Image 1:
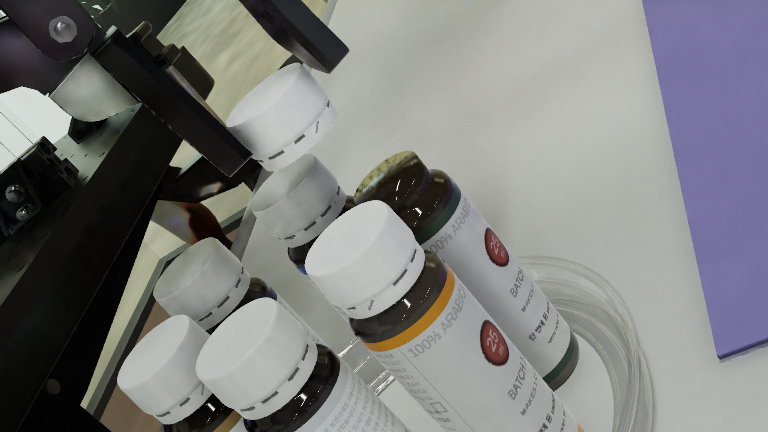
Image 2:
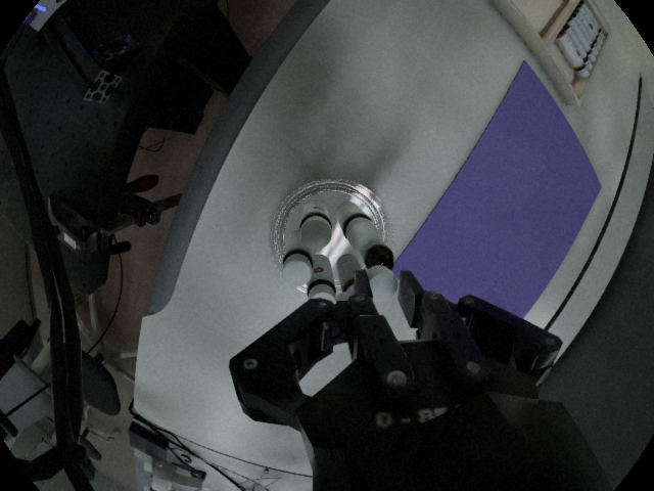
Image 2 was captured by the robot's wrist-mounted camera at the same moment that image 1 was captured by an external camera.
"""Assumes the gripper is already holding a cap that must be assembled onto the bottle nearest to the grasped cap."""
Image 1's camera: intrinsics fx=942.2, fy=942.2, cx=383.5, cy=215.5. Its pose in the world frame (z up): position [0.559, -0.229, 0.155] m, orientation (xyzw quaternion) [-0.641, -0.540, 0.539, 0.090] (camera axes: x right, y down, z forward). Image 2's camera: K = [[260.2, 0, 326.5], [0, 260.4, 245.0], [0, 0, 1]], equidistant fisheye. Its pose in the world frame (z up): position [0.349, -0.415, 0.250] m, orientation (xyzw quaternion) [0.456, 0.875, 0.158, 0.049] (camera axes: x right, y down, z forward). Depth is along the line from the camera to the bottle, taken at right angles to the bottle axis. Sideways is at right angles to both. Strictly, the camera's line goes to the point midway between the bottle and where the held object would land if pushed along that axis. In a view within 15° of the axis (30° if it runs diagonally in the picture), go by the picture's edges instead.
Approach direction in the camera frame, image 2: [-0.06, -0.32, 0.95]
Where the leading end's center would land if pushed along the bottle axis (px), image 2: (371, 267)
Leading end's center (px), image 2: (377, 279)
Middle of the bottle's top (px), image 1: (384, 177)
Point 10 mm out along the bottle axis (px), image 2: (386, 270)
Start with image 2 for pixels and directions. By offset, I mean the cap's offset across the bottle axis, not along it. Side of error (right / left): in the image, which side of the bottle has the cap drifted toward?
Left
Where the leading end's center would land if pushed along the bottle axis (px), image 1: (358, 205)
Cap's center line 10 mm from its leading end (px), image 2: (381, 285)
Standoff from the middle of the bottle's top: 20.7 mm
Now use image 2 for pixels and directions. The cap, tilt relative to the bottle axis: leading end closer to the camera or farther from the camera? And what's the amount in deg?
1° farther
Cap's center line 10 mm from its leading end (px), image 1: (272, 105)
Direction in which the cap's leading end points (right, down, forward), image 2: [-0.06, -0.30, 0.95]
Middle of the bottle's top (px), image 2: (382, 264)
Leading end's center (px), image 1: (301, 139)
